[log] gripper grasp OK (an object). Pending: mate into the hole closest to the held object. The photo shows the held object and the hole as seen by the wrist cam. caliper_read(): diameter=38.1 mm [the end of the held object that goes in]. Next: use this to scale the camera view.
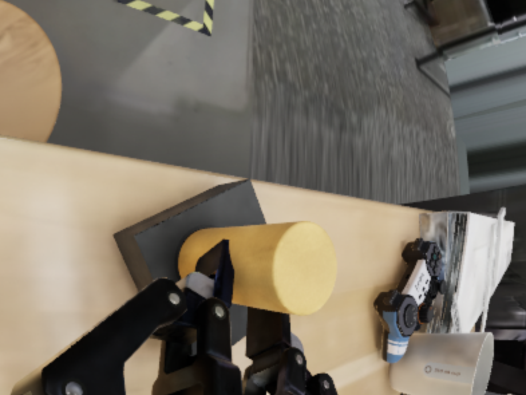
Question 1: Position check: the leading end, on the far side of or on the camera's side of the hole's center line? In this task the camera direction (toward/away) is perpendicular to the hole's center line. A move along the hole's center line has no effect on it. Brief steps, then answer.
Leading end at [207, 262], hole at [207, 261]
Gap along the axis ≈ 6.6 mm
Pushed straight in, it lands at [201, 261]
Its miss has a component of 6.3 px towards the camera
Scale that way ≈ 1.48 px/mm
Offset = 6.3 / 1.48 = 4.3 mm
Answer: Camera's side

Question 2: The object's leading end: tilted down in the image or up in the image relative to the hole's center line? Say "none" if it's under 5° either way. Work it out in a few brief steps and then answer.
Leading end at [207, 262]
50 mm back along its center line: [268, 267]
If it were straight, that would be at [268, 268]
The difference has a component of 1.5 px up in the image
At about 2.24 px/mm, that's 1.5 / 2.24 = 0.7 mm
Its back end leans asin(0.7 / 50) = 1° that way, so its leading end points down in the image
Answer: none
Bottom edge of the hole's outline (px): [203, 294]
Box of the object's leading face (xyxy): [177, 228, 235, 295]
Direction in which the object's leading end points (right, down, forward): [-0.57, 0.16, 0.80]
